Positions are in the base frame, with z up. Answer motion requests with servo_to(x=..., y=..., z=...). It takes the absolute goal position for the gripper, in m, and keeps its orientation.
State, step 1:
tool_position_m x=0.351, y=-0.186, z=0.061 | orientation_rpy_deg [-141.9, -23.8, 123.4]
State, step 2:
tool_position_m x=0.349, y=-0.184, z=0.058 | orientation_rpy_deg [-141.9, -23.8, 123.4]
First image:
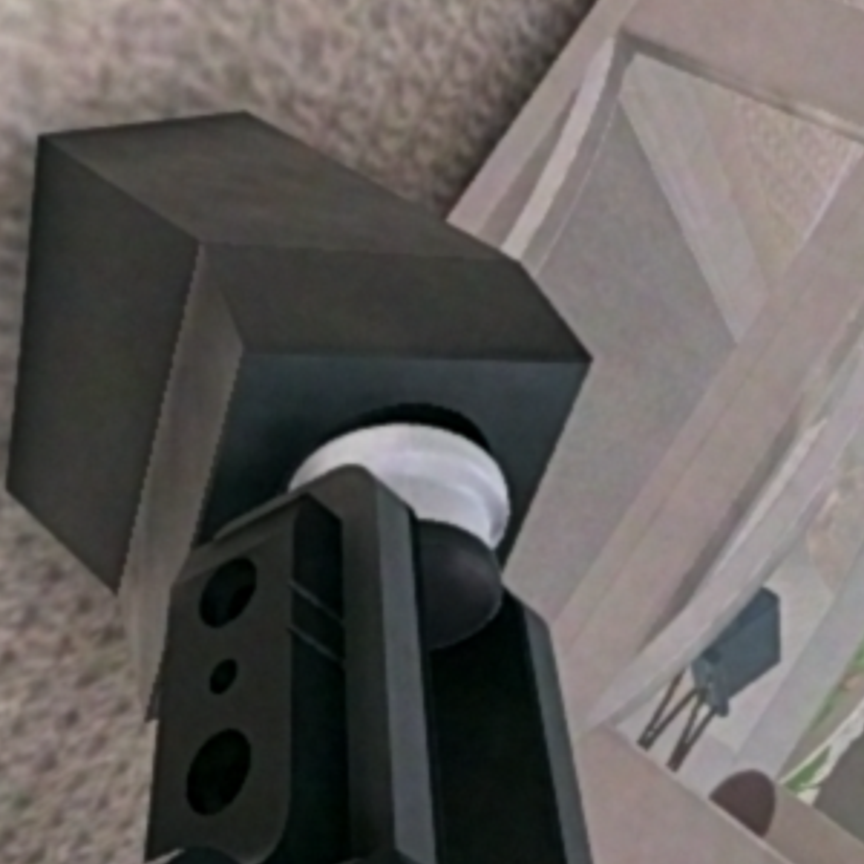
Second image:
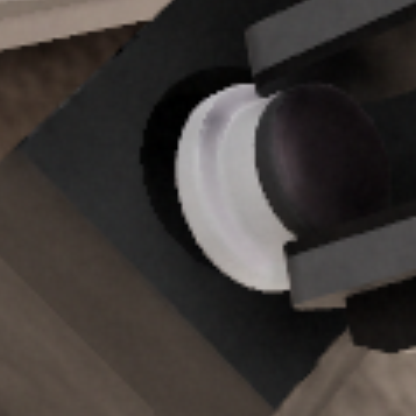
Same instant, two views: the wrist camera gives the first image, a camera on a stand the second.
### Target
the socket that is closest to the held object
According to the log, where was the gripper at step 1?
x=0.351, y=-0.186, z=0.061
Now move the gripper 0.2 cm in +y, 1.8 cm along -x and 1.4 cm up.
servo_to(x=0.331, y=-0.182, z=0.072)
